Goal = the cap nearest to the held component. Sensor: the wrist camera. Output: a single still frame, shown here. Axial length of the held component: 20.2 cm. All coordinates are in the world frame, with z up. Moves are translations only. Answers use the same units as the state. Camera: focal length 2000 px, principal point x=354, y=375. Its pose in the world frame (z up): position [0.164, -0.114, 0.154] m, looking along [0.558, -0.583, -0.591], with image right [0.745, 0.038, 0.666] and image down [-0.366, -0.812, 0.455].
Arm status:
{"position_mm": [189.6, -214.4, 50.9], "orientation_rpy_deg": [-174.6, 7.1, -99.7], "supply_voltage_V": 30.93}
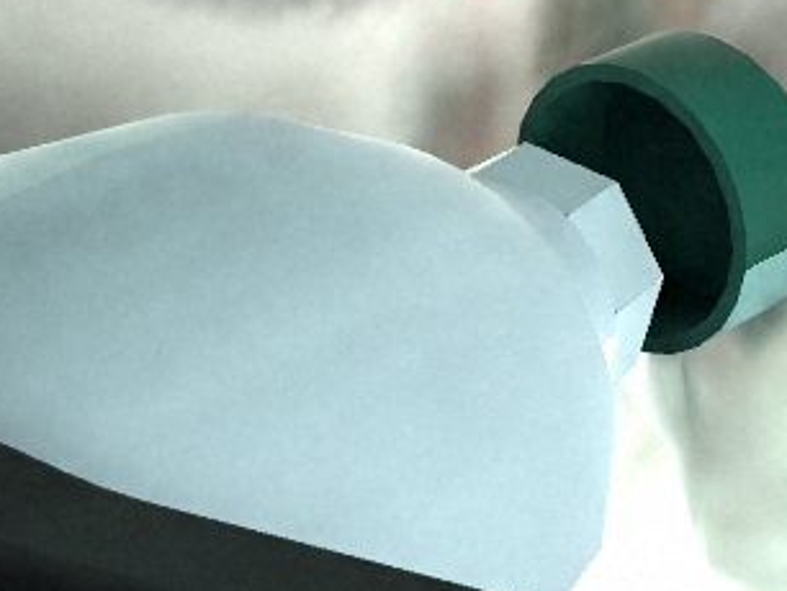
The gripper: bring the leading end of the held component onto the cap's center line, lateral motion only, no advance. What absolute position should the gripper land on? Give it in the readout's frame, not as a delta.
[189.6, -211.1, 51.7]
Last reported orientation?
[-174.6, 7.1, -99.7]
